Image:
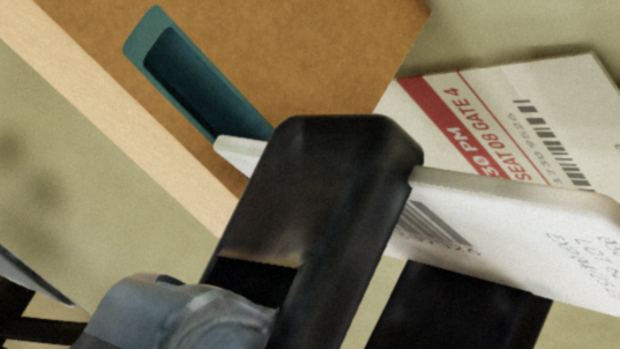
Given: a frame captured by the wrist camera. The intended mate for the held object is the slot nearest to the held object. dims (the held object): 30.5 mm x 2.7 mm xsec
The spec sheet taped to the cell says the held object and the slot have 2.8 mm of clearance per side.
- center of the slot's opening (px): (224, 116)
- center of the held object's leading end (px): (273, 188)
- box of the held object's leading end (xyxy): [207, 132, 332, 239]
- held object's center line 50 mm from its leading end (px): (537, 248)
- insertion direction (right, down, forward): [-0.56, -0.03, 0.83]
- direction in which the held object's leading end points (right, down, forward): [-0.52, -0.09, 0.85]
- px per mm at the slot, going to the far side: 4.8
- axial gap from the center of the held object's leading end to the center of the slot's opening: 5.7 mm
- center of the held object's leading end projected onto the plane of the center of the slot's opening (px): (251, 186)
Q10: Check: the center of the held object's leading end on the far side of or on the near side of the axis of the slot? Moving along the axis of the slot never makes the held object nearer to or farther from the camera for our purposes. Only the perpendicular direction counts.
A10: far side
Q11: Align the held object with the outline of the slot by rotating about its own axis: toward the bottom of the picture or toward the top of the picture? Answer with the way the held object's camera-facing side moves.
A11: up
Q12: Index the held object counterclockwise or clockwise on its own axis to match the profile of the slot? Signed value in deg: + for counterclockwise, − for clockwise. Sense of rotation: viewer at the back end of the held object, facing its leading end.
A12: -6
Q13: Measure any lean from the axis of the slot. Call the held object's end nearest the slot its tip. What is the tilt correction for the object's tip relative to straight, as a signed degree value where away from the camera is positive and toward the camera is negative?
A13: -2°
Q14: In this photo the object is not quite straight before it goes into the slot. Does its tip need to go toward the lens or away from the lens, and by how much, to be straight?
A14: Toward the lens, 2°
